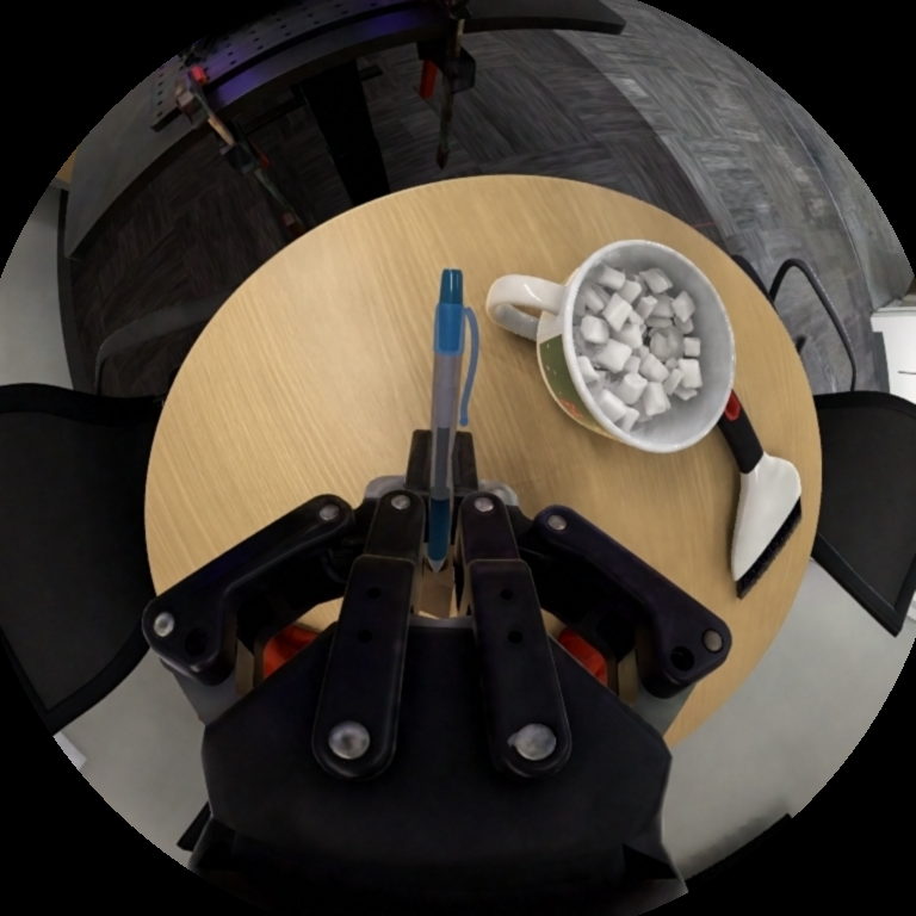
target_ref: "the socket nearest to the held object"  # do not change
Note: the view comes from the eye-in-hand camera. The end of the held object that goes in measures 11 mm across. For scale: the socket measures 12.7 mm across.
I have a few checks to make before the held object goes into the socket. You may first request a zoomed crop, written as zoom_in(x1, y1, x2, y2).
zoom_in(380, 510, 500, 630)
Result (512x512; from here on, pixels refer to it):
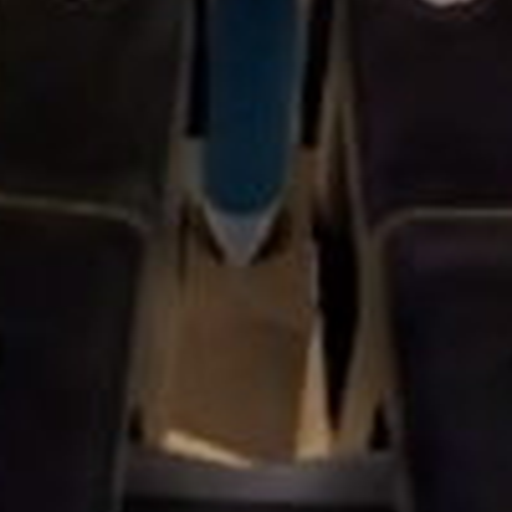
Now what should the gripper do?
Shift the held object 0.68 cm away from the camera. Then slide it straight in.
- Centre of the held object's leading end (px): (238, 262)
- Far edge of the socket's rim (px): (244, 185)
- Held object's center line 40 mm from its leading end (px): (250, 20)
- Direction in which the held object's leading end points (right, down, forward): [-0.08, 0.83, 0.55]
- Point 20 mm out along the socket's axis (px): (248, 114)
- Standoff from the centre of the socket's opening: 0.10 cm
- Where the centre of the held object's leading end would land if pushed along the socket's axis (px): (238, 266)
